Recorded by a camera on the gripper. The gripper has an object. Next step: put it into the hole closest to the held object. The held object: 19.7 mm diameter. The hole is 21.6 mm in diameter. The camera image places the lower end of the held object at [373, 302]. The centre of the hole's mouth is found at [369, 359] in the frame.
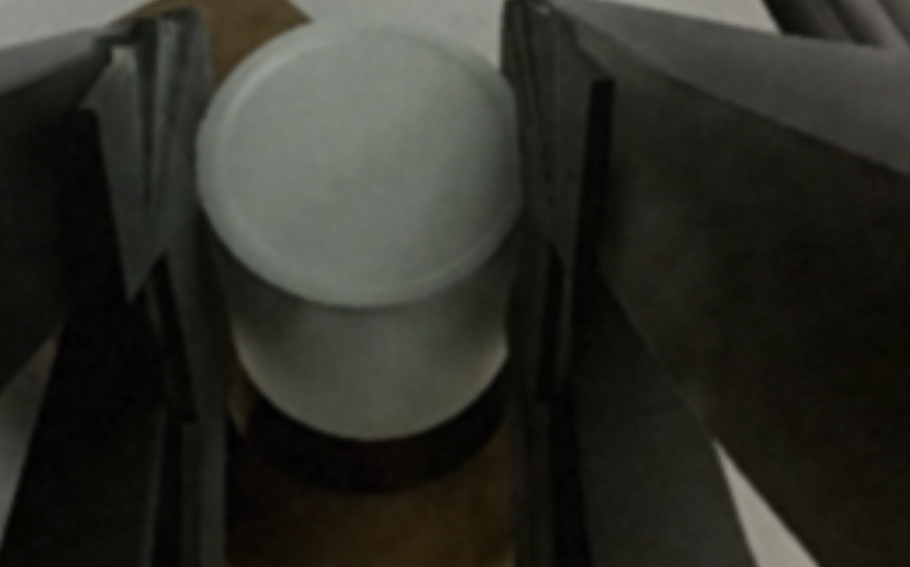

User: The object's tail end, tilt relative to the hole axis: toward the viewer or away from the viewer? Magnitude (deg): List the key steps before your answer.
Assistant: Leading end at [373, 302]
20 mm back along its center line: [364, 159]
If it were straight, that would be at [359, 103]
The difference has a component of 51.3 px toward the viewer
At about 13.07 px/mm, that's 51.3 / 13.07 = 3.9 mm
Its tail end leans asin(3.9 / 20) = 11° that way, so its leading end points away from the viewer
Answer: toward, 11 degrees
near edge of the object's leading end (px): [382, 440]
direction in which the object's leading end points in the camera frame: [0.01, 0.47, 0.88]
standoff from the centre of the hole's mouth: 6.9 mm
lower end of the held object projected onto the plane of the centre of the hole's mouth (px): [376, 356]
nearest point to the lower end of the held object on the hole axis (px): [366, 305]
